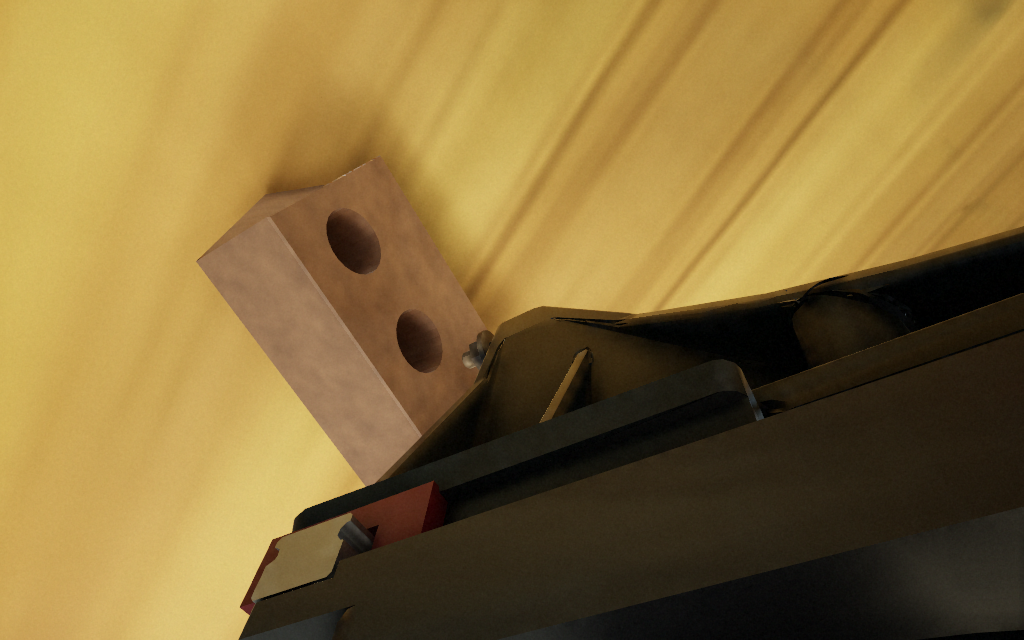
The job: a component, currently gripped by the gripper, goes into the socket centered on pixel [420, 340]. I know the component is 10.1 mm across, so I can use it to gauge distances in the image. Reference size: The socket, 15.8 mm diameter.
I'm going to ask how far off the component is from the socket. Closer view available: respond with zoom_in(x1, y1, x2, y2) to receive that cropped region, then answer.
zoom_in(350, 280, 530, 460)
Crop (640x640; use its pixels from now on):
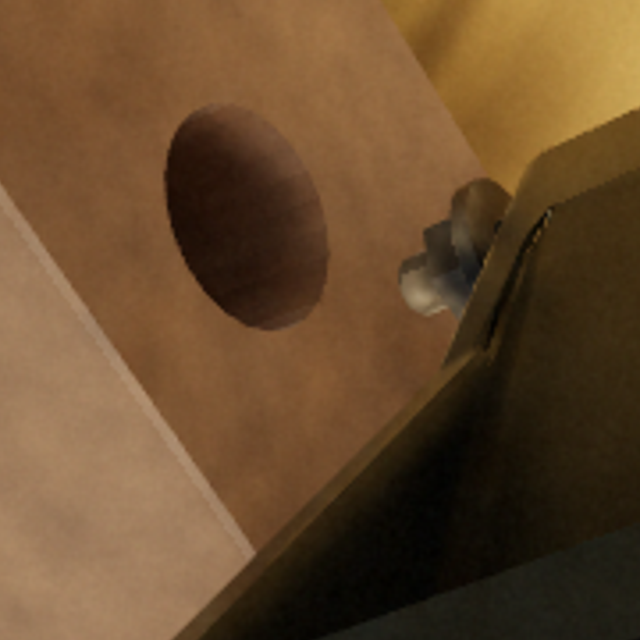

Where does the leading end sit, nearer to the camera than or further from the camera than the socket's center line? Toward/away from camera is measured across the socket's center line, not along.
Further

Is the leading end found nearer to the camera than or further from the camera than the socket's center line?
Further

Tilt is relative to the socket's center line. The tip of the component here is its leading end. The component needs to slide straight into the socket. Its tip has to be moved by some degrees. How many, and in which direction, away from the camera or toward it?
9 degrees, away from the camera.

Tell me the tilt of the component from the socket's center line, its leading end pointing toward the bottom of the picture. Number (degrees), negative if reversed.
2

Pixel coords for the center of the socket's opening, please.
(250, 216)

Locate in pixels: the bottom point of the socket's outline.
(291, 328)

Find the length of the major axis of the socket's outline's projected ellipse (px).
238

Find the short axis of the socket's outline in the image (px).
150

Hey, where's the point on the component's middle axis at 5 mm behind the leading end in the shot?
(473, 263)

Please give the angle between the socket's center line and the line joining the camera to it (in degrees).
52

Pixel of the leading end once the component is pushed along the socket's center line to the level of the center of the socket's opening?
(343, 312)
